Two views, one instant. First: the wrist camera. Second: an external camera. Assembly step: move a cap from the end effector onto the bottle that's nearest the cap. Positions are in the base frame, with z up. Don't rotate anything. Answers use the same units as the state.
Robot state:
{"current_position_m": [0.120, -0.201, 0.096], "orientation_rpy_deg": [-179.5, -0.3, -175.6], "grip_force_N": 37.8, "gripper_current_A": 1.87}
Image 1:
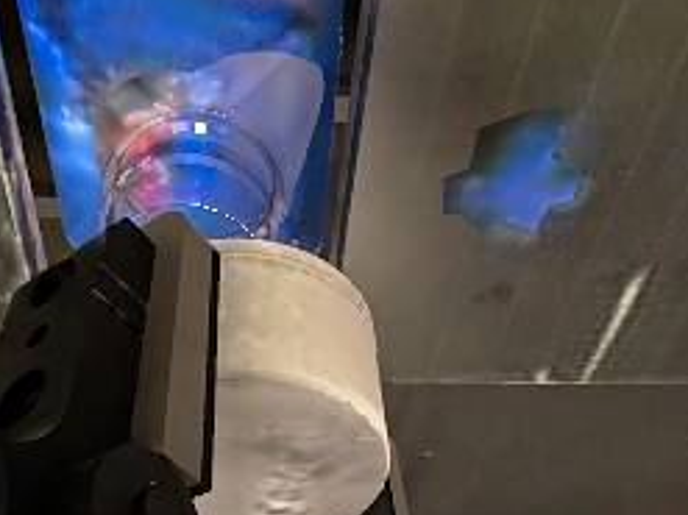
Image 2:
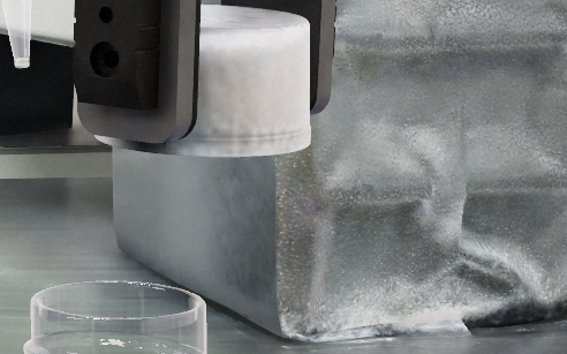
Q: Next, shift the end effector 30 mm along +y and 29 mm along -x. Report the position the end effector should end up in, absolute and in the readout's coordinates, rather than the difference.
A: [0.091, -0.171, 0.096]
